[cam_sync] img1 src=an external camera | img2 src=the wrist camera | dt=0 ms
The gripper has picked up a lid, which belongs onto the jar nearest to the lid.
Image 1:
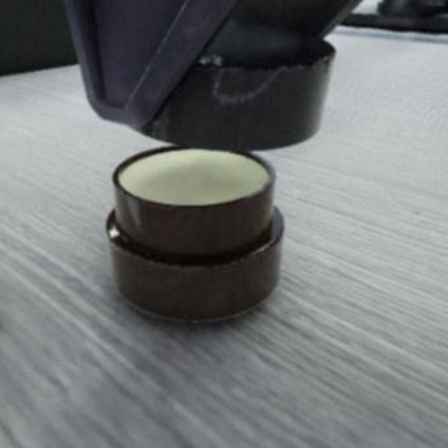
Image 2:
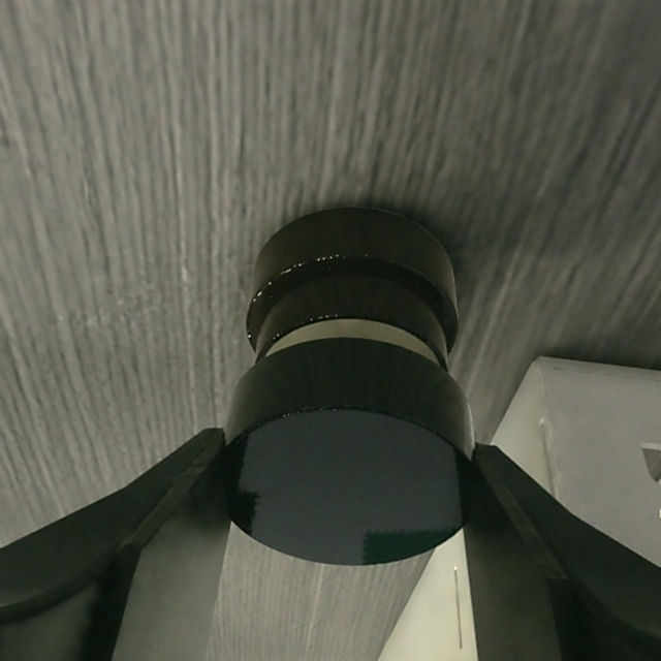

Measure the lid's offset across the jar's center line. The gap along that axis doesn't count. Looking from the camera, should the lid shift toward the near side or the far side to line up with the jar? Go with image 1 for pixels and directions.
Far side

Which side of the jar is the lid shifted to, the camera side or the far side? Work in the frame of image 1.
The camera side, 4.1 mm.

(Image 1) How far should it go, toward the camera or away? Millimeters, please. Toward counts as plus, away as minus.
-4.1 mm

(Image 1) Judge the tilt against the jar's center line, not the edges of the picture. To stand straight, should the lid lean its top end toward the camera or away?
away

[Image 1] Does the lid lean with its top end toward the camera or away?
toward

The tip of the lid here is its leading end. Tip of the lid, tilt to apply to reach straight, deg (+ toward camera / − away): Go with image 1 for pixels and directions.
2°

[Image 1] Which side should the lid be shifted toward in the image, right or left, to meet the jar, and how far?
Left, 5.7 mm

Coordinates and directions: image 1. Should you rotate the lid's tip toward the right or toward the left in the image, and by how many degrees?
Toward the right, 5°
